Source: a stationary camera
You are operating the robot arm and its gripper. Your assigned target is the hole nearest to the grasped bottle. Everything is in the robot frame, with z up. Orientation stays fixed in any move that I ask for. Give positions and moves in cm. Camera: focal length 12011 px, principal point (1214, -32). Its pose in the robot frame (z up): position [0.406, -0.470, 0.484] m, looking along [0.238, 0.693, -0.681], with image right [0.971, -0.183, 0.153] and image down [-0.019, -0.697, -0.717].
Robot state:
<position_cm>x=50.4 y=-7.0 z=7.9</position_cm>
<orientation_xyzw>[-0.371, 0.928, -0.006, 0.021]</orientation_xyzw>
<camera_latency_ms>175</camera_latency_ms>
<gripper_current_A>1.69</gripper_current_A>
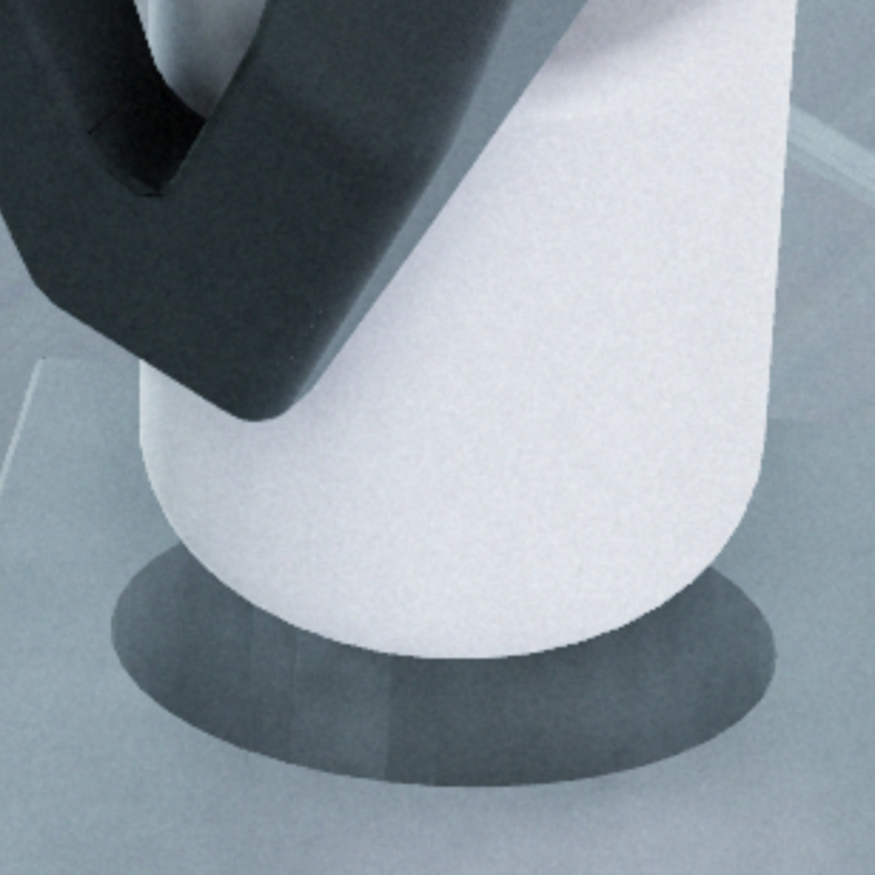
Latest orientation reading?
[-0.371, 0.928, -0.006, 0.021]
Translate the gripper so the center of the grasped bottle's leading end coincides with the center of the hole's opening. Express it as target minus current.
x=0.0 y=-0.4 z=-0.9
